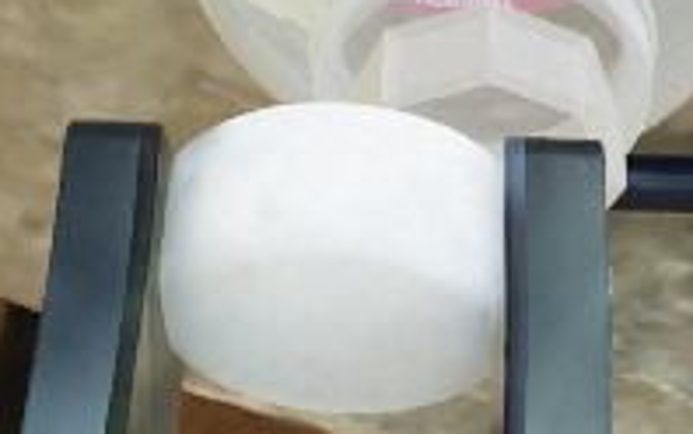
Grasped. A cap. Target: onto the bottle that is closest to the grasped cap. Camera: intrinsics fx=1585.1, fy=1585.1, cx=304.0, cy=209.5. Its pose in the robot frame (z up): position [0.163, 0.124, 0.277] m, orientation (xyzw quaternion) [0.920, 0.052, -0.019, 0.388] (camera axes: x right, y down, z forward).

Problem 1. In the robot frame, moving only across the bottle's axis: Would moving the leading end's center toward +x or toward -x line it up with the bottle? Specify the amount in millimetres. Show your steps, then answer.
Move to the right ≈ 10.2 mm, along [0.99, 0.10, 0.00]
Move away from the viewer ≈ -0.9 mm, along [0.10, -0.99, 0.00]
x: 10.2 × 0.99 + -0.9 × 0.1 = 10.0 mm
Answer: +x, 10.0 mm

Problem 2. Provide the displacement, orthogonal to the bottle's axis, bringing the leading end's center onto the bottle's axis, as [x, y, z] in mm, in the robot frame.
[10.0, 1.9, 0.0]

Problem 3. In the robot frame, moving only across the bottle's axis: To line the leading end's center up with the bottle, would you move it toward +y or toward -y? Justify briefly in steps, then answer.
Move to the right ≈ 10.2 mm, along [0.99, 0.10, 0.00]
Move away from the viewer ≈ -0.9 mm, along [0.10, -0.99, 0.00]
y: 10.2 × 0.1 + -0.9 × -0.99 = 1.9 mm
Answer: +y

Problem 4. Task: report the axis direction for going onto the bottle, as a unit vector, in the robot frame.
[0.00, 0.00, -1.00]

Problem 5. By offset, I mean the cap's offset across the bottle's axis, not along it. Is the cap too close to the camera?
No.

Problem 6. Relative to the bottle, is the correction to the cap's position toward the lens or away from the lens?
Toward the lens

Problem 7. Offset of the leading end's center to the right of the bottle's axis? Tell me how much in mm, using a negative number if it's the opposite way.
-10.2

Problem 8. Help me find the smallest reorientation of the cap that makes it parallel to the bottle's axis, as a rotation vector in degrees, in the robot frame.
[-11, -1, 0]

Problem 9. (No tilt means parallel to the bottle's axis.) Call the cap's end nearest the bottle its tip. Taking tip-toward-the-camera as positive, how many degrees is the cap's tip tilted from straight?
11 degrees

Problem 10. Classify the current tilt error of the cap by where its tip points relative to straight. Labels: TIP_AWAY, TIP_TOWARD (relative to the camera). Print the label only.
TIP_TOWARD

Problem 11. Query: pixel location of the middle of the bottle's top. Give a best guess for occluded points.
[479, 178]

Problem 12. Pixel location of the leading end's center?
[341, 210]

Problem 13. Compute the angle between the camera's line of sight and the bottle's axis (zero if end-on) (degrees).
44°

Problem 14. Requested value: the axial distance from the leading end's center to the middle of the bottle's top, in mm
3.1 mm

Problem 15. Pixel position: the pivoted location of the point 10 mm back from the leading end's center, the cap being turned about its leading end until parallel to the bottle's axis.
[333, 312]

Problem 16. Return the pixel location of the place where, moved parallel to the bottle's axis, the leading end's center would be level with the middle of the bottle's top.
[344, 181]
